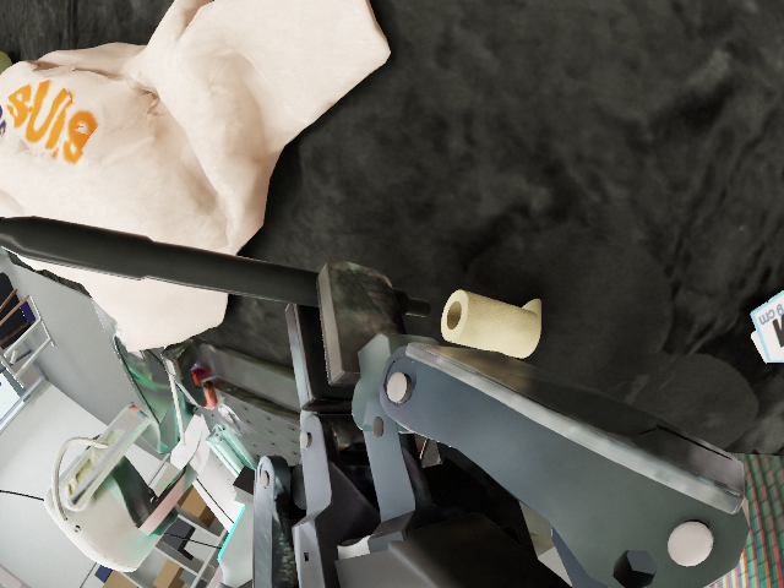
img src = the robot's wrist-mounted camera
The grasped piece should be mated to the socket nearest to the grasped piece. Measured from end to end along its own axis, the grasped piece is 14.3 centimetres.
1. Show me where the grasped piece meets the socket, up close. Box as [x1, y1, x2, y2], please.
[370, 240, 500, 370]
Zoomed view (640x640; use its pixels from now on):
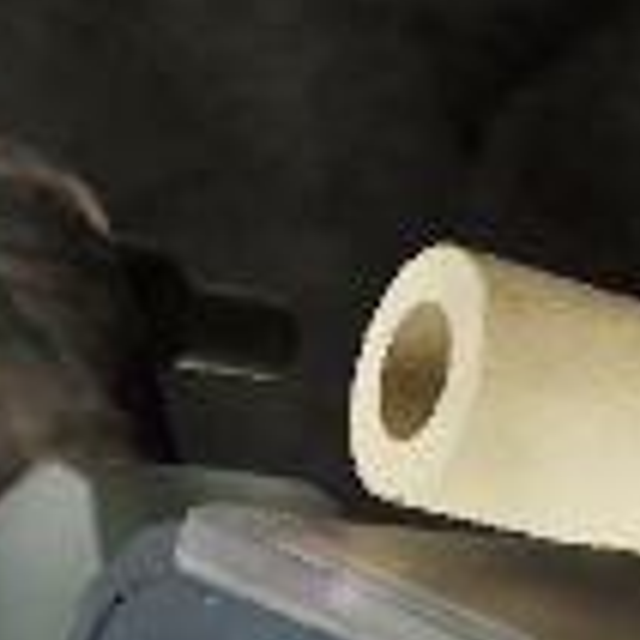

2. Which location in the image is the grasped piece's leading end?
[270, 337]

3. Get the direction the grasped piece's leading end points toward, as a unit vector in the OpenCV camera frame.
[0.76, 0.15, 0.63]

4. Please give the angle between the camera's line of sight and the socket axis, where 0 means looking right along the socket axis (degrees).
63°

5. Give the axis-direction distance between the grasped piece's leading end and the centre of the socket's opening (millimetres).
12 mm

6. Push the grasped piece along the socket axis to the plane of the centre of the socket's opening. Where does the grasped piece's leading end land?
[414, 376]

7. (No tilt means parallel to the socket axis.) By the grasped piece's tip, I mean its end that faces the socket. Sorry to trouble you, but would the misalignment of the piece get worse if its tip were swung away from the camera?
Yes

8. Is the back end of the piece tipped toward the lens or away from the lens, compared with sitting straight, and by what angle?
Toward the lens, 22°
